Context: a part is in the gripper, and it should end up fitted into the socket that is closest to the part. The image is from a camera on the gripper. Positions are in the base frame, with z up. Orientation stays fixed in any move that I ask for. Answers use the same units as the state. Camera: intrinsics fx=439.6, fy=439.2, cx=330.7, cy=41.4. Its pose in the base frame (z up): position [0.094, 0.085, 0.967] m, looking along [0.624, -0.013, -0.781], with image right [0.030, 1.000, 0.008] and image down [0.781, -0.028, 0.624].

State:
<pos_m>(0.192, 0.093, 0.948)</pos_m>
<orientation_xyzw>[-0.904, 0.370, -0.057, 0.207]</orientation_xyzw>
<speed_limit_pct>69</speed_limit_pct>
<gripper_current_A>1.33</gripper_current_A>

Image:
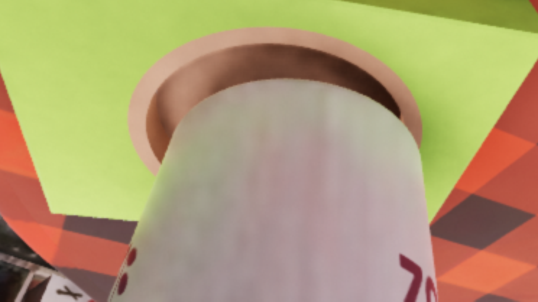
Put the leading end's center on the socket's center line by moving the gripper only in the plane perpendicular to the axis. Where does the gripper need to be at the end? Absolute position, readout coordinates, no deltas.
(0.185, 0.087, 0.948)
